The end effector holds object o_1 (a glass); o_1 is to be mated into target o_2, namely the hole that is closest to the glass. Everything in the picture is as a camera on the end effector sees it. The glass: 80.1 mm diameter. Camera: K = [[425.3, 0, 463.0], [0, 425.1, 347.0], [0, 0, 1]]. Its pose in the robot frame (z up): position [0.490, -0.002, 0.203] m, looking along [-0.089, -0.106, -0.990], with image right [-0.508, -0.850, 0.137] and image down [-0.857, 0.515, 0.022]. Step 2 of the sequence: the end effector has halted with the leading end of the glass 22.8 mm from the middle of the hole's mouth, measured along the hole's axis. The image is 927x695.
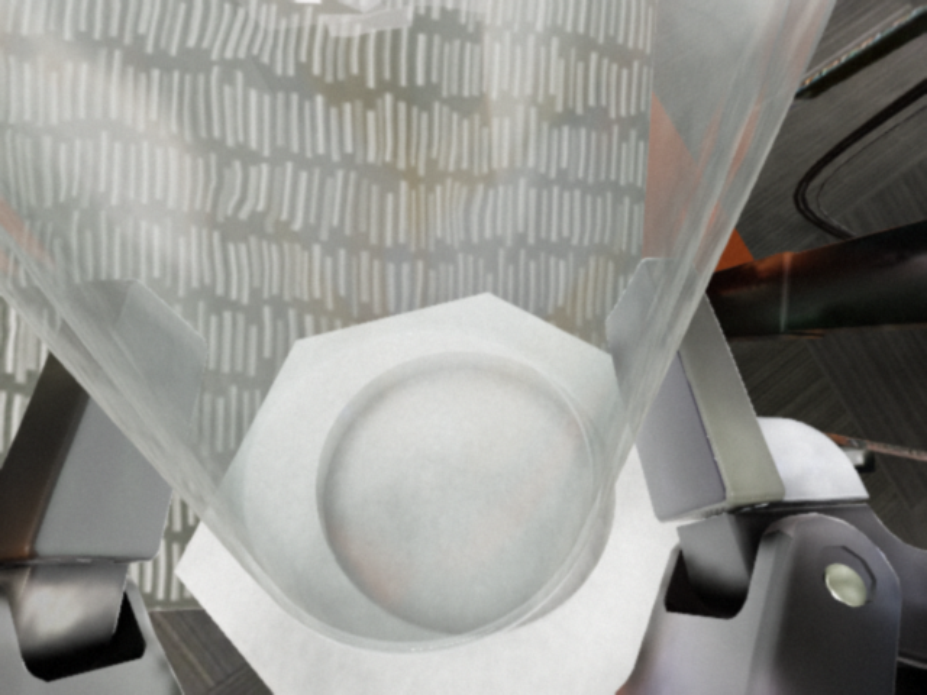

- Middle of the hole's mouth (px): [467, 460]
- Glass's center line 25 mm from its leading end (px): [415, 378]
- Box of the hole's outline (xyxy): [316, 351, 614, 634]
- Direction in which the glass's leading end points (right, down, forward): [-0.01, 0.71, 0.70]
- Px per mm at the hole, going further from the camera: 3.2
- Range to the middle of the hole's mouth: 12.7 cm
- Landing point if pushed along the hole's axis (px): [424, 489]
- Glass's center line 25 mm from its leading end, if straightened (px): [419, 384]

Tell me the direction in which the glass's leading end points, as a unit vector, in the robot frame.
[-0.67, 0.30, -0.68]

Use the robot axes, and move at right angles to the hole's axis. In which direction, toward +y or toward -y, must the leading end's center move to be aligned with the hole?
-y

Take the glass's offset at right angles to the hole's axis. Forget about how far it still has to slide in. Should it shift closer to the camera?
No

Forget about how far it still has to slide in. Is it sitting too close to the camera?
Yes

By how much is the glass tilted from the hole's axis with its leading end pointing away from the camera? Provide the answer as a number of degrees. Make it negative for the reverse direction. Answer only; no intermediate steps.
-3.5

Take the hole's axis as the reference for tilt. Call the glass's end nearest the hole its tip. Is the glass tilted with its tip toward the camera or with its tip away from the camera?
It's tilted 3.5° with its tip toward the camera.

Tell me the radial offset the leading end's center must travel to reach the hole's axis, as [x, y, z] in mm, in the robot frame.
[-1.1, -13.8, -4.8]

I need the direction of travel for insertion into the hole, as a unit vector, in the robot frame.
[-0.62, 0.30, -0.73]

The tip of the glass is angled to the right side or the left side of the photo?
It is angled to the right side.

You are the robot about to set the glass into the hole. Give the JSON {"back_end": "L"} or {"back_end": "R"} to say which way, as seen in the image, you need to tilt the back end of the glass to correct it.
{"back_end": "R"}
